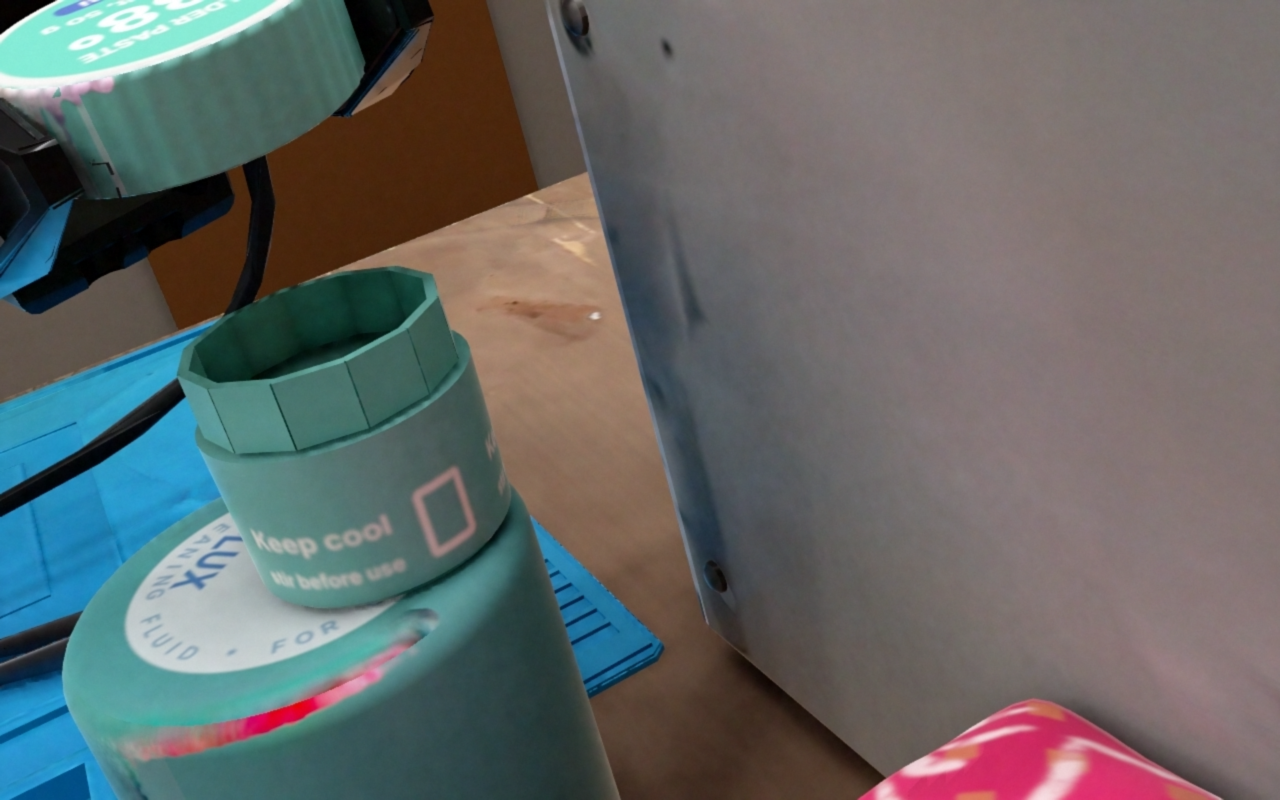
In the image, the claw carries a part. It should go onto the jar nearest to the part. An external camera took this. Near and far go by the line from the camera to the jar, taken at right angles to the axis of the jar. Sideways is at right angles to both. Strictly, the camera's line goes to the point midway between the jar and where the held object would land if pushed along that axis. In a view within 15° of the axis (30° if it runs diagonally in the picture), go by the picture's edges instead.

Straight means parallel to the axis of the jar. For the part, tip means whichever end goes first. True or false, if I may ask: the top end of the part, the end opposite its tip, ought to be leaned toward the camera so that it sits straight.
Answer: False
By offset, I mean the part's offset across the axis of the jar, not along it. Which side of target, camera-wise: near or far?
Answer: Near.
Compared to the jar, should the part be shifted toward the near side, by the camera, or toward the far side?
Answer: Toward the far side, 1 mm.
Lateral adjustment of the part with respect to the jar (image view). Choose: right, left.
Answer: Right
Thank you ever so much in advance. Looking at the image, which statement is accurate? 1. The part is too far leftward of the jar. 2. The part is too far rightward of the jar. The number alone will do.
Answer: 1
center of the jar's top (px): [308, 322]
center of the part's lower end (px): [199, 114]
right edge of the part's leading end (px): [362, 57]
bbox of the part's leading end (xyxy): [26, 40, 366, 202]
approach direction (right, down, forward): [0.23, 0.87, 0.45]
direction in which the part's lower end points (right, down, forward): [0.20, 0.79, 0.58]
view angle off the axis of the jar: 71 degrees
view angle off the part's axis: 71 degrees
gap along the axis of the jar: 27 mm
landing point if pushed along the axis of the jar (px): [284, 333]
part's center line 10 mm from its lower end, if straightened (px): [163, 23]
